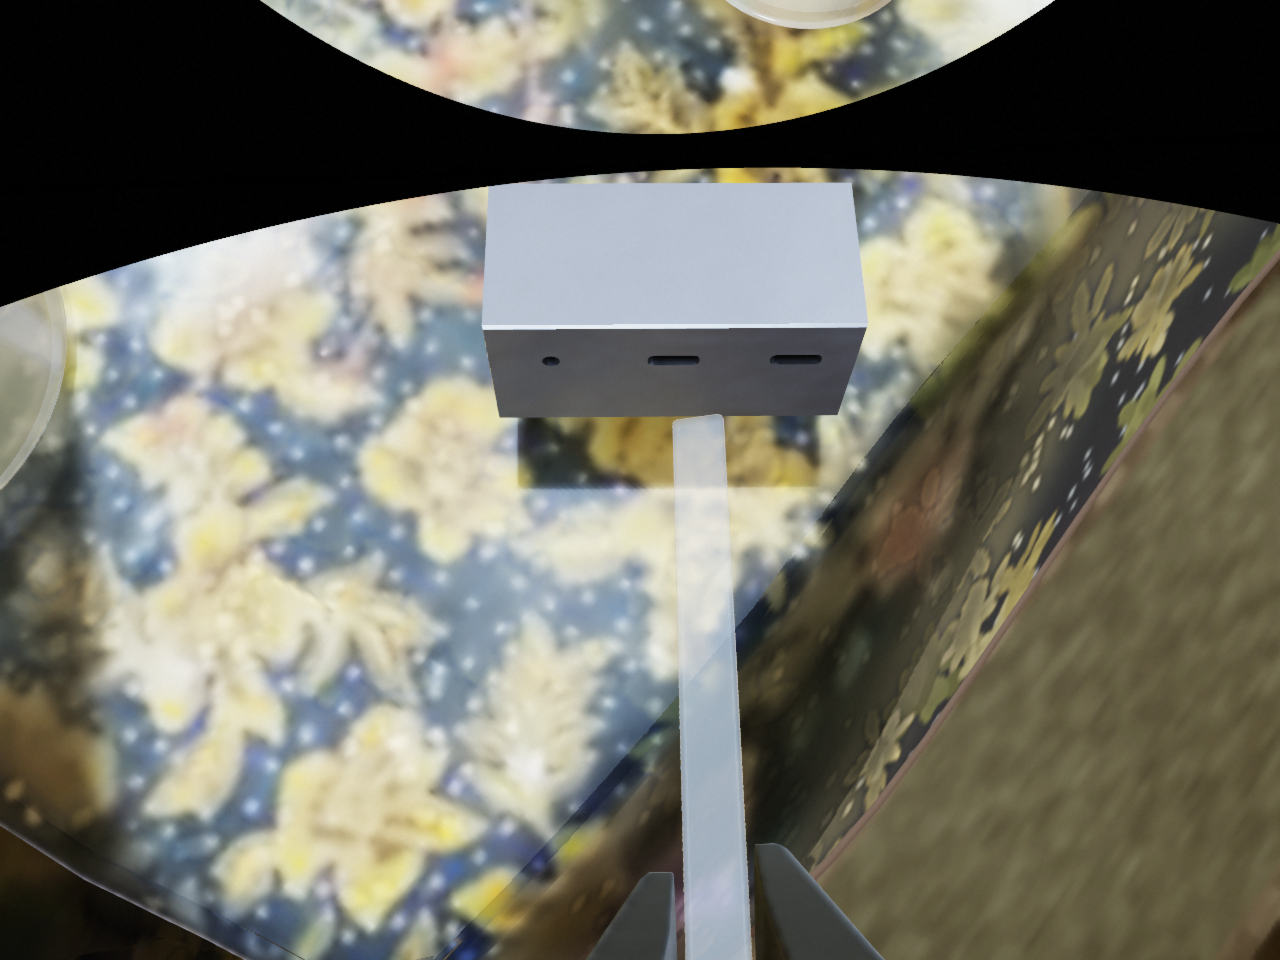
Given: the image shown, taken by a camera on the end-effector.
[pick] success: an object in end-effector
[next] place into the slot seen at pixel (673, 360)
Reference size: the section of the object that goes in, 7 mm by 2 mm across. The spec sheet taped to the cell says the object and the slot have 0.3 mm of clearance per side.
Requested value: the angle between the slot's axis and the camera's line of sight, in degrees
58.4
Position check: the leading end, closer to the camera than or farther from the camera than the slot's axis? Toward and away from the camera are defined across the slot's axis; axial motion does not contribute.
Closer
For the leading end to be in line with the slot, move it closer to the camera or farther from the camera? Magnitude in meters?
0.008 m farther
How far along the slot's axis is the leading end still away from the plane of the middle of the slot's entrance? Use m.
0.014 m
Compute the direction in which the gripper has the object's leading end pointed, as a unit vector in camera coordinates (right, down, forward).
[-0.01, -0.85, 0.53]
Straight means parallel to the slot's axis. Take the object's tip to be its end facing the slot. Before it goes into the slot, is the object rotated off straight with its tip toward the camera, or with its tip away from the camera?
It's rotated with its tip away from the camera.
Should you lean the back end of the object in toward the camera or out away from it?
away
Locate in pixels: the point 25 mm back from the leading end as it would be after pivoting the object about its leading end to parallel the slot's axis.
[705, 592]
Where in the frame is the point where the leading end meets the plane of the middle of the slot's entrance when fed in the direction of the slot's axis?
[694, 329]
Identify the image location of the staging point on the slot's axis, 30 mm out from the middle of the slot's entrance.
[680, 549]
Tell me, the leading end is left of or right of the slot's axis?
Right
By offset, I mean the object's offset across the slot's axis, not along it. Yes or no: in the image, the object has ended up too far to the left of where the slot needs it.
No
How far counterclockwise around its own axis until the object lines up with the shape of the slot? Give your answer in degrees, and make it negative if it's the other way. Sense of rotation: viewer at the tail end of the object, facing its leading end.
-13.8
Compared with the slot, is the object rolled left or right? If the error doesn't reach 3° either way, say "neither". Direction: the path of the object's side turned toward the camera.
Left
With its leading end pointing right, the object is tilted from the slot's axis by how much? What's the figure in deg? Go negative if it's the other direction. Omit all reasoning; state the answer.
+0.2
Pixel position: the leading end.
[697, 418]
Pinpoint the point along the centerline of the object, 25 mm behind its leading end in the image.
[704, 583]
